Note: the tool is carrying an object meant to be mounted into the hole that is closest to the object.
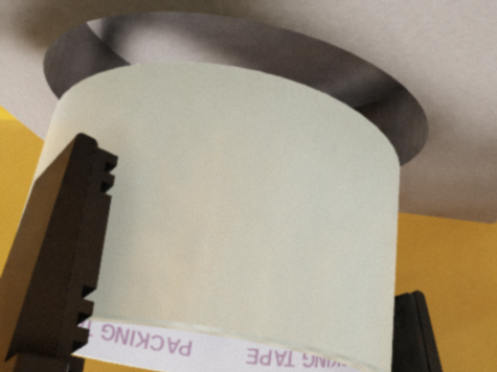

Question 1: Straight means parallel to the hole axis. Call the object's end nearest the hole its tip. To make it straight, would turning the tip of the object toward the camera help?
Yes
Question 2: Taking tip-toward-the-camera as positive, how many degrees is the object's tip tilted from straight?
-7 degrees
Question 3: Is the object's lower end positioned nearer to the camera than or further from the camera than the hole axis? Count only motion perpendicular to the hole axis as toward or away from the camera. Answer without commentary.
further
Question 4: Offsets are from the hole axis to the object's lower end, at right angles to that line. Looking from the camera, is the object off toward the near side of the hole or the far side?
Far side
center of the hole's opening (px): (236, 122)
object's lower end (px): (227, 163)
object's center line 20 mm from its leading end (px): (214, 239)
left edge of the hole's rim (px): (48, 86)
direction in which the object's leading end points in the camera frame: [0.13, -0.92, 0.38]
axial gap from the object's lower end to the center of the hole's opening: 8.0 mm
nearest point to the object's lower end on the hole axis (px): (230, 153)
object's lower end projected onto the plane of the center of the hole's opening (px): (233, 134)
